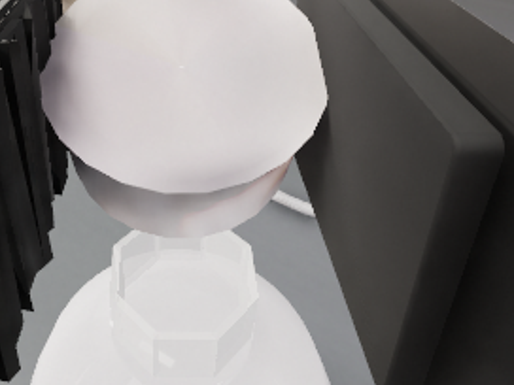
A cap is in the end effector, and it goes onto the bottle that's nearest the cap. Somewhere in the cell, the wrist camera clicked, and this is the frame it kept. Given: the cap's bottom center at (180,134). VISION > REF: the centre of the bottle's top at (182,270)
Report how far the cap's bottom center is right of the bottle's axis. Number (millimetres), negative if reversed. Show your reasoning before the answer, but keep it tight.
Bottom at (180,134), bottle at (182,270)
Gap along the axis ≈ 28.3 mm
Pushed straight on, it lands at (178,250)
Its miss has a component of 4.7 px left
Scale that way ≈ 5.74 px/mm
Offset = 4.7 / 5.74 = 0.8 mm
=> -0.8
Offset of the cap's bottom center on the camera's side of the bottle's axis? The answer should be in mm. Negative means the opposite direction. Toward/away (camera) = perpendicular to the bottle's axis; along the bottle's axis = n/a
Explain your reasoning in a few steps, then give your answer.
Bottom at (180,134), bottle at (182,270)
Gap along the axis ≈ 28.3 mm
Pushed straight on, it lands at (178,250)
Its miss has a component of 19.7 px farther from the camera
Scale that way ≈ 4.92 px/mm
Offset = 19.7 / 4.92 = 4.0 mm
=> -4.0
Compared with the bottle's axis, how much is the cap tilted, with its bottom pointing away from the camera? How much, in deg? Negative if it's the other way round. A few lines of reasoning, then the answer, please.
If it were straight, the cap would be seen about 47° from end-on
It's seen about 32° from end-on
Its upper end leans 47 - 32 = 15° closer to the camera, so its bottom points farther from the camera
=> +15
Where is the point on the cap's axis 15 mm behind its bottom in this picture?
(181,69)
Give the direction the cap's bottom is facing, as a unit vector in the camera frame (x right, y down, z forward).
[0.04, 0.57, 0.82]
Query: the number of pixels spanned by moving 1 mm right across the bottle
5.8
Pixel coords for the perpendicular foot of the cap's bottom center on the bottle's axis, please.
(185,154)
